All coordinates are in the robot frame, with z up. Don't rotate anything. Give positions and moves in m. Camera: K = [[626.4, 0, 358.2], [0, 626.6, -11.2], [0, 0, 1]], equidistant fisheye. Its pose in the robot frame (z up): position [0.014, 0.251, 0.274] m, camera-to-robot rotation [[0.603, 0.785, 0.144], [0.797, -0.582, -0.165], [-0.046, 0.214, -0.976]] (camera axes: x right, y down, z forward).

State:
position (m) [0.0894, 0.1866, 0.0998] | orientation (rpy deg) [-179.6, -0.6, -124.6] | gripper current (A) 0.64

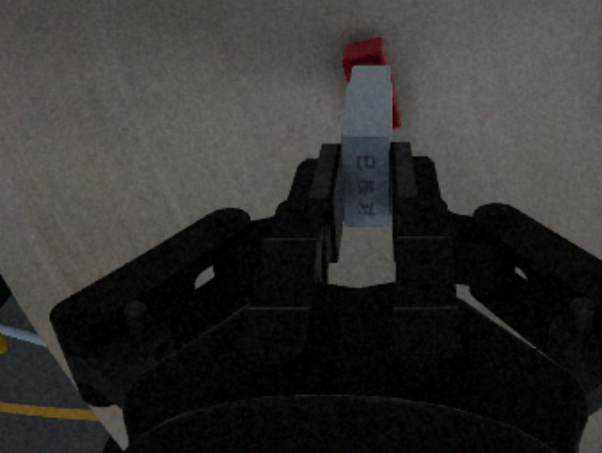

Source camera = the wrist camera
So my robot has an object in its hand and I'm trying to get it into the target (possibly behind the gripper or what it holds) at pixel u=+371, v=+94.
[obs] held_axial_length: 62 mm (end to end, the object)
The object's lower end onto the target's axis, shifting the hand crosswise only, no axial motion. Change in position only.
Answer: [0.0022, -0.0025, 0.0000]
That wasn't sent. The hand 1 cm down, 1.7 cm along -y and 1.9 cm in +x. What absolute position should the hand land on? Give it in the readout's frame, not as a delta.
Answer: [0.1084, 0.1696, 0.0898]
